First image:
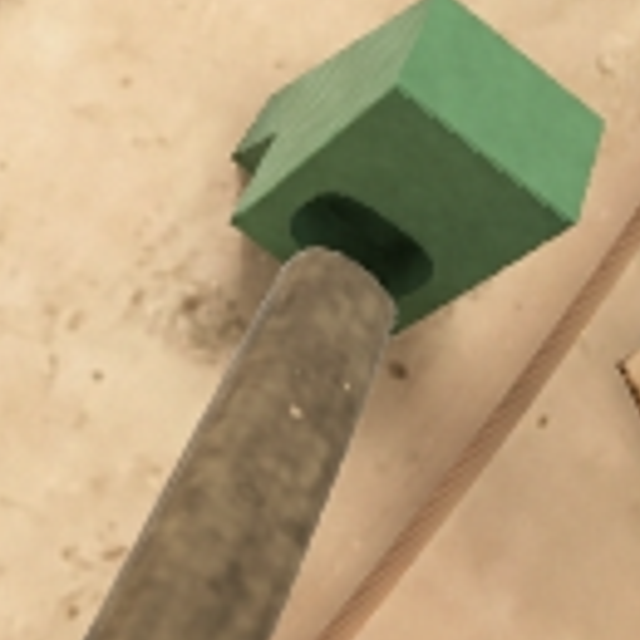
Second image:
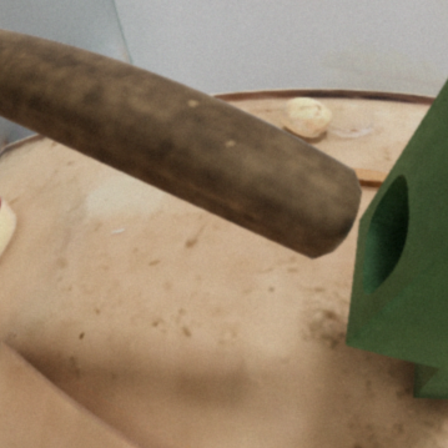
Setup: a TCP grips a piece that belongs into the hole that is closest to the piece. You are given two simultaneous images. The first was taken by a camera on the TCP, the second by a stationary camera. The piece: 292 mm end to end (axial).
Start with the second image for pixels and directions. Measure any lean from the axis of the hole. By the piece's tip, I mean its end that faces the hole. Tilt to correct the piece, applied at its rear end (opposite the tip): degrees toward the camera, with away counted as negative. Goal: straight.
-4°
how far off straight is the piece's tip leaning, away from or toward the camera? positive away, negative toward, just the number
+4°
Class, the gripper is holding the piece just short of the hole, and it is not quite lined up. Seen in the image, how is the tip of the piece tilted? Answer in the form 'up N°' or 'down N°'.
down 8°
